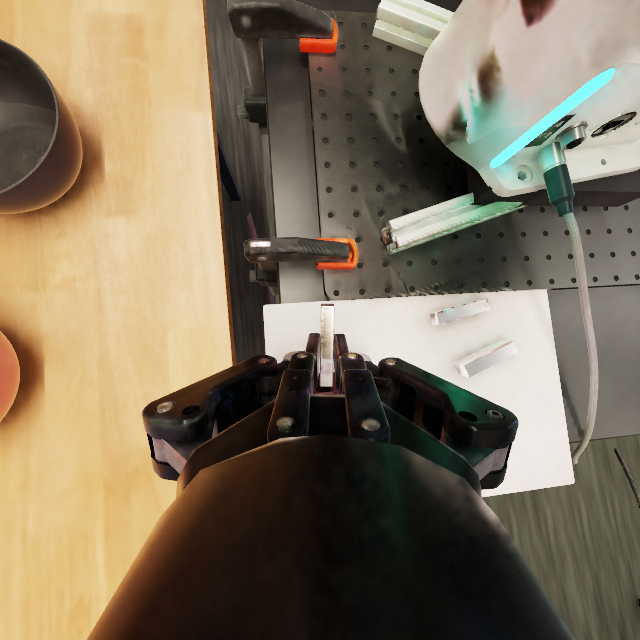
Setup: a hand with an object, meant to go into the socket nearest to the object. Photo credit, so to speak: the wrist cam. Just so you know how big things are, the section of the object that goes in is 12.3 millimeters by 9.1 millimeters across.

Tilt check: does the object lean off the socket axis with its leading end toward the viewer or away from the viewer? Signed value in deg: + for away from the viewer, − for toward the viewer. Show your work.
If it were straight, the object would be seen about 54° from end-on
It's seen about 64° from end-on
Its rear end leans 64 - 54 = 10° away from the viewer, so its leading end points toward the viewer
Final answer: -10
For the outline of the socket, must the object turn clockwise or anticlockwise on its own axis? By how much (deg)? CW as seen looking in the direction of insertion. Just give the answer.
anticlockwise, 8 deg
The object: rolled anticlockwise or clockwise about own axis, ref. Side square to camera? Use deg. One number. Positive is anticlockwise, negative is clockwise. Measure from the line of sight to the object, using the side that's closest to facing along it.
1
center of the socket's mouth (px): [323, 385]
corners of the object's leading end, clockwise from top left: [319, 380], [332, 380], [332, 387], [319, 387]
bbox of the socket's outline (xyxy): [314, 378, 334, 392]
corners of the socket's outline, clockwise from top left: [314, 379], [330, 378], [334, 391], [316, 392]
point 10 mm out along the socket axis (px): [323, 373]
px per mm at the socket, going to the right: 1.4
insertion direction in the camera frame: [0.00, 0.93, 0.38]
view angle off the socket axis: 54 deg
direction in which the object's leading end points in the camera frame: [-0.01, 0.98, 0.20]
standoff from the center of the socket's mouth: 1.3 mm
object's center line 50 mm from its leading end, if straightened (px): [327, 319]
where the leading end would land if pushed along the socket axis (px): [326, 385]
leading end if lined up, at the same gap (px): [323, 383]
